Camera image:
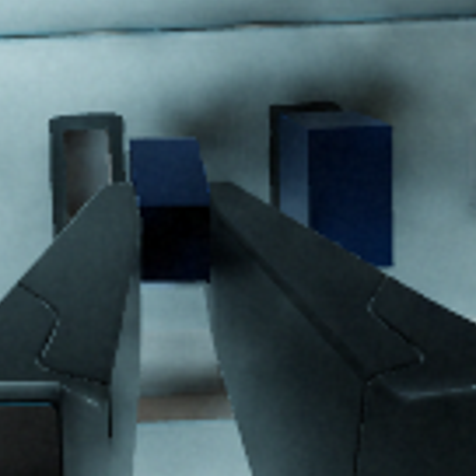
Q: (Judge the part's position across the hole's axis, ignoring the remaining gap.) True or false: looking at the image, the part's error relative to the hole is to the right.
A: True
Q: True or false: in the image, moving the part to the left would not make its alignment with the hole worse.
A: True
